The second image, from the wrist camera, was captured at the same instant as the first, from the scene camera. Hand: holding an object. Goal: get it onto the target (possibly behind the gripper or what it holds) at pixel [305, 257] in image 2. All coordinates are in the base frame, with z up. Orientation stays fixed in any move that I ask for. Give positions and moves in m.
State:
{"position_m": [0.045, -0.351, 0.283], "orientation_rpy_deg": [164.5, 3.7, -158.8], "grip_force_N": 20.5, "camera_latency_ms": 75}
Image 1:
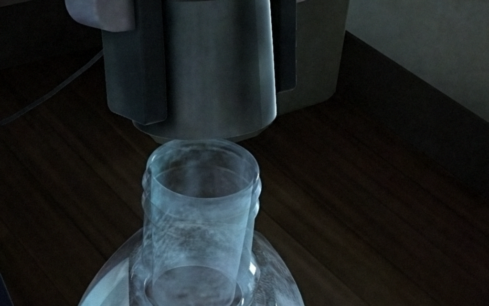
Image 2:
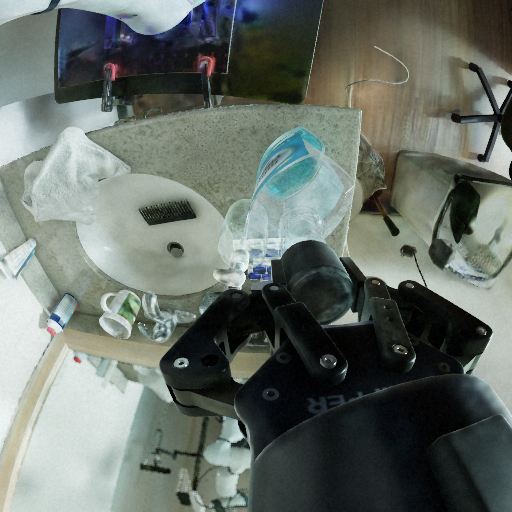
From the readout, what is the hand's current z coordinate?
0.283
